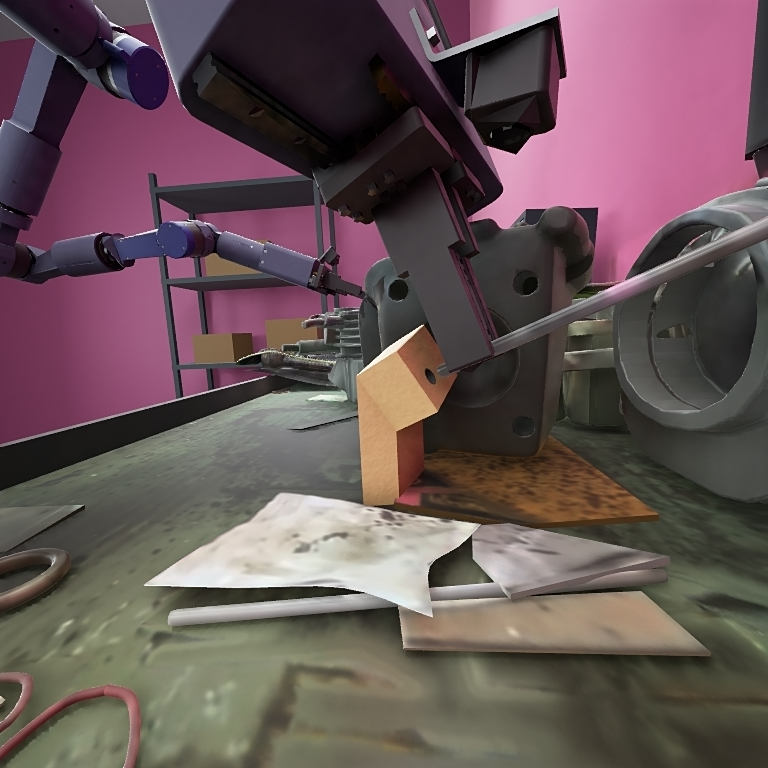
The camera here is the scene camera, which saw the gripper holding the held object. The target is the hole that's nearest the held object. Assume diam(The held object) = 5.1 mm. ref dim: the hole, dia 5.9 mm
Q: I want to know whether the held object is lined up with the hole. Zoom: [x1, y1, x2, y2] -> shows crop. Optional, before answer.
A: [370, 330, 470, 430]
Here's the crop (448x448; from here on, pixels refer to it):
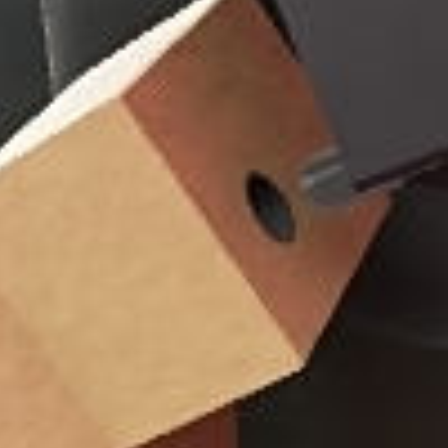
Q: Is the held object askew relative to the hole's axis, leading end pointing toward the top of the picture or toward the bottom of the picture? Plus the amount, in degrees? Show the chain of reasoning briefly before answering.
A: Leading end at [314, 189]
10 mm back along its center line: [418, 143]
If it were straight, that would be at [415, 135]
The difference has a component of 9.1 px toward the bottom of the picture
At about 12.47 px/mm, that's 9.1 / 12.47 = 0.7 mm
Its back end leans asin(0.7 / 10) = 4° that way, so its leading end points toward the top of the picture
Answer: up, 4 degrees
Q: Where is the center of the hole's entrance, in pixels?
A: [270, 207]
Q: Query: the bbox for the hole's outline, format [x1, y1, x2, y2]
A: [248, 176, 291, 239]
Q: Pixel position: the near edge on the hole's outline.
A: [256, 214]
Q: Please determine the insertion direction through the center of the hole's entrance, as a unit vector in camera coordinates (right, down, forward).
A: [-0.73, 0.42, 0.54]
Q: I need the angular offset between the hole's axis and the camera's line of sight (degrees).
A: 64 degrees
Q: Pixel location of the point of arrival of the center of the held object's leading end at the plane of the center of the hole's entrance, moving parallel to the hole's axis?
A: [271, 212]
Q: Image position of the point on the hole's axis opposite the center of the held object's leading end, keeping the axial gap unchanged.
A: [313, 184]
